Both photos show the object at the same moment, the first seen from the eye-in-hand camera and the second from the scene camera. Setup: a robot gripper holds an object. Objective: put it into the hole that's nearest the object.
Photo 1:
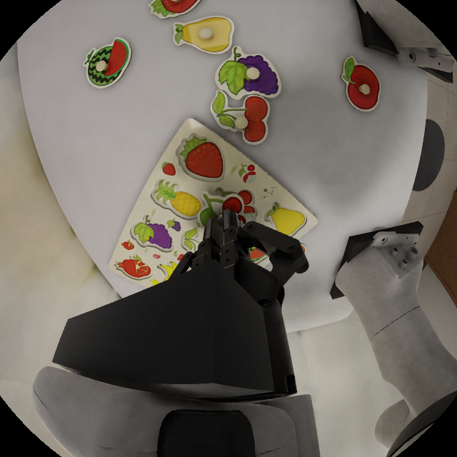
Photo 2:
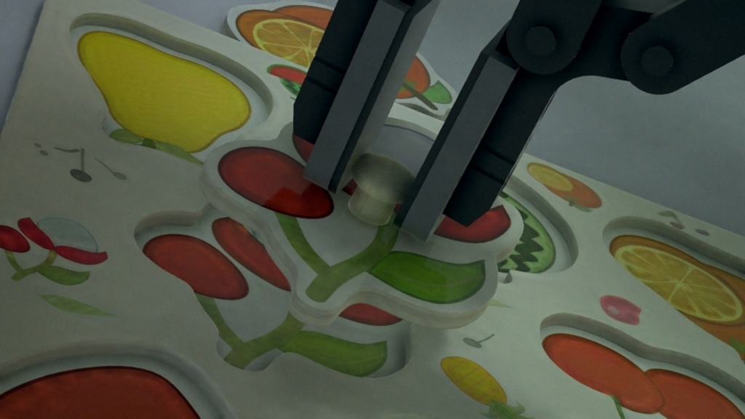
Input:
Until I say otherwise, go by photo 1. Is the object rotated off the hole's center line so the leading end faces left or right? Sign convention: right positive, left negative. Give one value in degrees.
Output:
2
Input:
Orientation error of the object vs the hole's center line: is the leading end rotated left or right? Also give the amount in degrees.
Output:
Right, 2 deg
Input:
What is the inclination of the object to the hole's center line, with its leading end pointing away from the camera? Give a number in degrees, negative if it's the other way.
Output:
4
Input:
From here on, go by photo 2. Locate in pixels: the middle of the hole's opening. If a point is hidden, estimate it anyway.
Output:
(299, 281)
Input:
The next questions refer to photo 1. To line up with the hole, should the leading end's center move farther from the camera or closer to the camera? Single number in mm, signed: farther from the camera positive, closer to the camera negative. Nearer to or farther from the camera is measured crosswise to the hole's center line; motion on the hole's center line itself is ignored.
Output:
8
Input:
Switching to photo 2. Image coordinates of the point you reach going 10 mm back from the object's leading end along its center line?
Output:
(394, 181)
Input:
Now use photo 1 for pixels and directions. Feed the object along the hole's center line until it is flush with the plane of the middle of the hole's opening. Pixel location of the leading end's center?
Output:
(222, 207)
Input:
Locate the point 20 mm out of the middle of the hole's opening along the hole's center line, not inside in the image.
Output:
(236, 220)
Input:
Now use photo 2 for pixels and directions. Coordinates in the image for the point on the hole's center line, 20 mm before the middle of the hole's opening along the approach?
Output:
(338, 198)
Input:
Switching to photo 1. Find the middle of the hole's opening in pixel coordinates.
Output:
(234, 211)
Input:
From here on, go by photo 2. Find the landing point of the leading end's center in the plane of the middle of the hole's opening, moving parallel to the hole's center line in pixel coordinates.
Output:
(320, 332)
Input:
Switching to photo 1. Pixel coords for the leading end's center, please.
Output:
(223, 218)
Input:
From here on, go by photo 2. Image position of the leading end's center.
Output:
(373, 225)
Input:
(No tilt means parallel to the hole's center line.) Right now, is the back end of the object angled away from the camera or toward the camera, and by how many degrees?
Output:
Toward the camera, 4 degrees
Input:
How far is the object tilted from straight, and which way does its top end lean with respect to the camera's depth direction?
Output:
4 degrees, top end toward the camera
